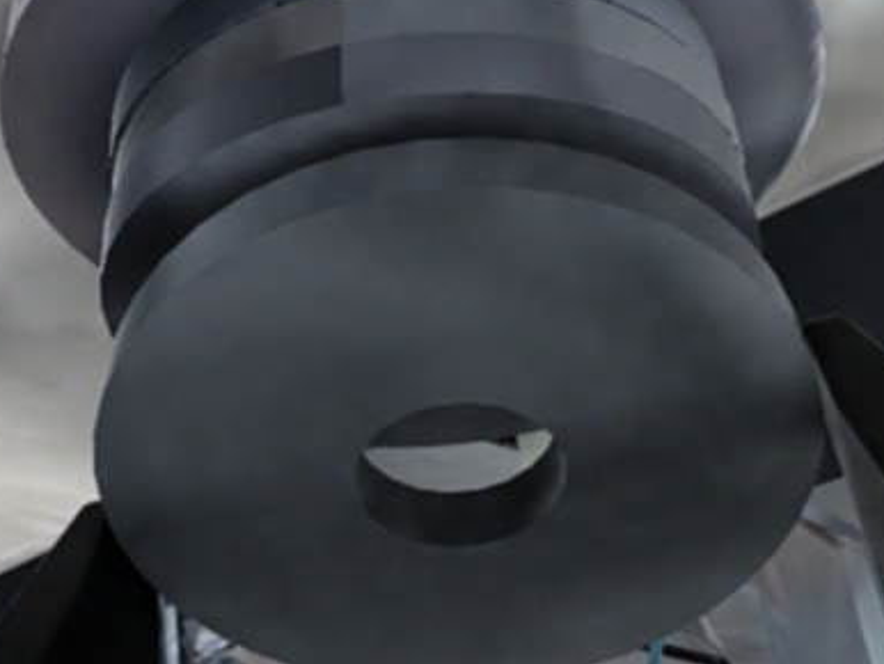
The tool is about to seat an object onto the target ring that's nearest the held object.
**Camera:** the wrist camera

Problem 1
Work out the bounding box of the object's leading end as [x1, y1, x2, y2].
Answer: [105, 139, 801, 632]
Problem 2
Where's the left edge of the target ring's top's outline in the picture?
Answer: (107, 332)
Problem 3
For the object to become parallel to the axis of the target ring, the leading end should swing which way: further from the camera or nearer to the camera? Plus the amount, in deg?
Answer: nearer, 17 degrees
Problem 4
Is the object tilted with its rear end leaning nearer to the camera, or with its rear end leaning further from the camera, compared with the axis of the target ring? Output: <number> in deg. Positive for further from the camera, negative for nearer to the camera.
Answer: -17
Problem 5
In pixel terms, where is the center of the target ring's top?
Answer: (433, 304)
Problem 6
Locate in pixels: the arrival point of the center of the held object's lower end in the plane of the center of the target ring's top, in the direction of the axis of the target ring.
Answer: (444, 303)
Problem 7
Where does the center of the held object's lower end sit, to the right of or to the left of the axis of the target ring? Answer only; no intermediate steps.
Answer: right
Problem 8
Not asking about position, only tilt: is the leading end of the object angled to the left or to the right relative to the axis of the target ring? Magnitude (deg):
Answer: right, 1 degree
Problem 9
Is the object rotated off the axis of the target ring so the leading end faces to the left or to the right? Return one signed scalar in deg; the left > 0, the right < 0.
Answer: -1
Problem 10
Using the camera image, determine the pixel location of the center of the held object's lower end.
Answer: (455, 424)
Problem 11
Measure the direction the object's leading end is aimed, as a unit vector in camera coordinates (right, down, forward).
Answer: [-0.03, -0.60, 0.80]
